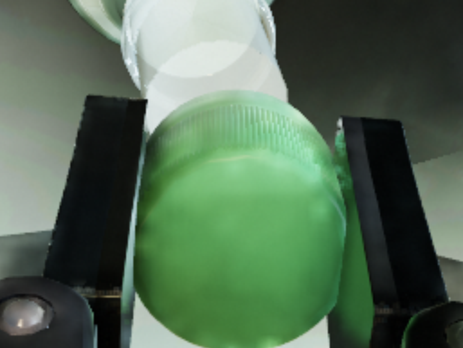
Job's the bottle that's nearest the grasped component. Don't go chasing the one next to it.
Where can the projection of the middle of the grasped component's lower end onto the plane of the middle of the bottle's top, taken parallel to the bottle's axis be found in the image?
(215,106)
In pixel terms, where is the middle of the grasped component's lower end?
(235,182)
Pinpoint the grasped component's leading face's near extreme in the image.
(213,90)
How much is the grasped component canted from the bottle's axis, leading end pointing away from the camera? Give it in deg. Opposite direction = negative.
13
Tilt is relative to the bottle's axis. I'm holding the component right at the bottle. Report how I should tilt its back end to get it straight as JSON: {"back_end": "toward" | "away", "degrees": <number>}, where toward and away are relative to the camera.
{"back_end": "away", "degrees": 13}
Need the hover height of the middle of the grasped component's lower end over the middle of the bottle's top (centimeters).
2.06 cm
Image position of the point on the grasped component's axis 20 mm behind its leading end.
(239,246)
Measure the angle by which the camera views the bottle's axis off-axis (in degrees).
29 degrees
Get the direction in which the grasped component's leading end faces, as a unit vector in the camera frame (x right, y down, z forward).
[-0.04, -0.34, 0.94]
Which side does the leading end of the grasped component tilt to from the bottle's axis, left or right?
Right
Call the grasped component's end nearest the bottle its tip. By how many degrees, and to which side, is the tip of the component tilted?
4° to the right
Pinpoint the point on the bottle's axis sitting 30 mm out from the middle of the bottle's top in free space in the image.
(246,224)
